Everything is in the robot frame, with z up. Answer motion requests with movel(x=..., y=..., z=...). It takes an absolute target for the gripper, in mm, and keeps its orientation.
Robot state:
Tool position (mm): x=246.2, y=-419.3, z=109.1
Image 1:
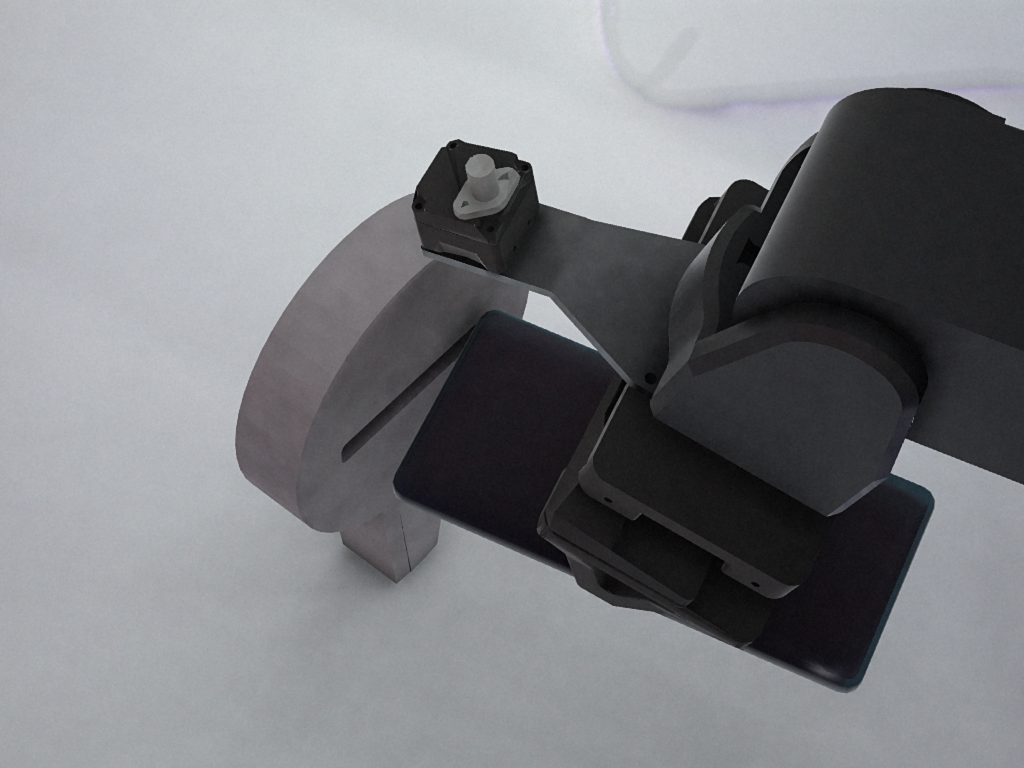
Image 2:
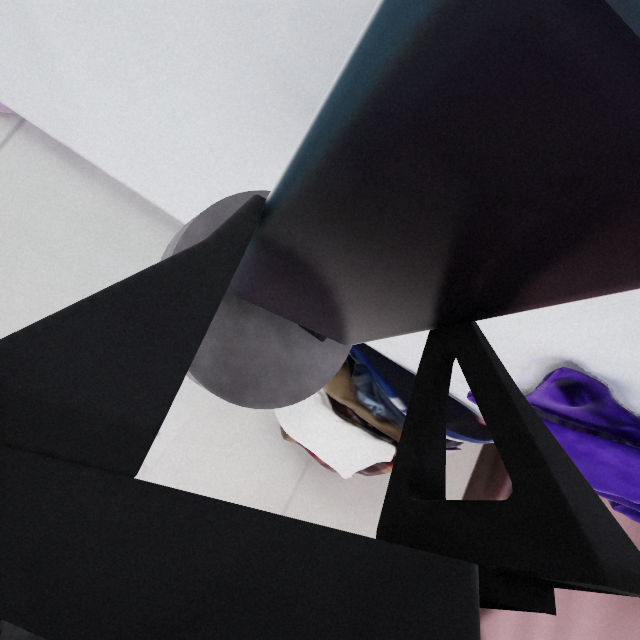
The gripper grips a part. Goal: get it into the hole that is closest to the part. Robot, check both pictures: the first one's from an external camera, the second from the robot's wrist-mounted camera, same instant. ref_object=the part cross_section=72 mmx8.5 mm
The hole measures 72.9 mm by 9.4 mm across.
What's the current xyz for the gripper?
x=246.2, y=-419.3, z=109.1
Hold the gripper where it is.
movel(x=246.2, y=-419.3, z=109.1)
